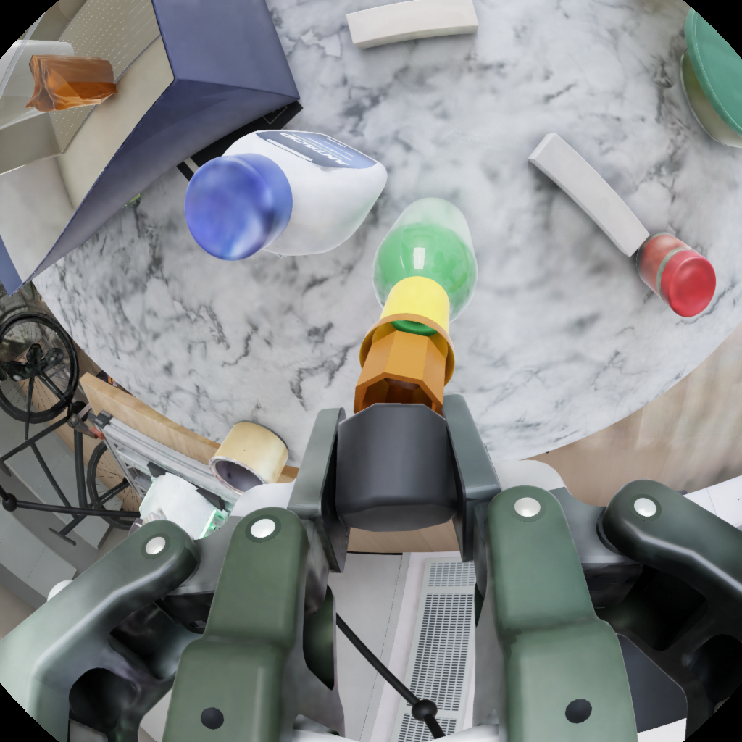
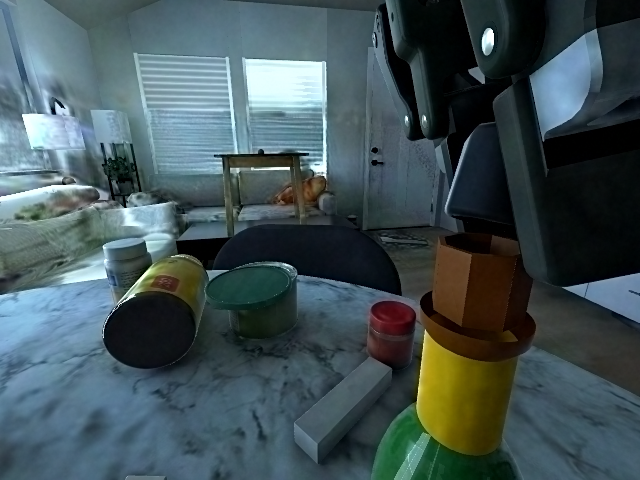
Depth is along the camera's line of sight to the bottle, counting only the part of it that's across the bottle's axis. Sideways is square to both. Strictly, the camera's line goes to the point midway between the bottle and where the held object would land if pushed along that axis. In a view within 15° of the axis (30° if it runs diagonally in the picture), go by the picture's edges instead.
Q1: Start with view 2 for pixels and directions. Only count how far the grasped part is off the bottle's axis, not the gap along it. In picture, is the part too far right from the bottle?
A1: Yes
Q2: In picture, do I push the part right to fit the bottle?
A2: No
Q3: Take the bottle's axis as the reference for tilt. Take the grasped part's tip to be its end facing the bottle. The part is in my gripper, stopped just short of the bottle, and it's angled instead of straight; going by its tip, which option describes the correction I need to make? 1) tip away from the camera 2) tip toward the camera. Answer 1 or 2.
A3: 1
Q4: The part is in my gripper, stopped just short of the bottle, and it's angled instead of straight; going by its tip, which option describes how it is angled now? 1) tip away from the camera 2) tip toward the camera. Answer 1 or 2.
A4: 2
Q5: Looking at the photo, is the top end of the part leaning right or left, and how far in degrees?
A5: Right, 8°
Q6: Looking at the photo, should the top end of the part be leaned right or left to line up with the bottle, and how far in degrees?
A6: Left, 8°
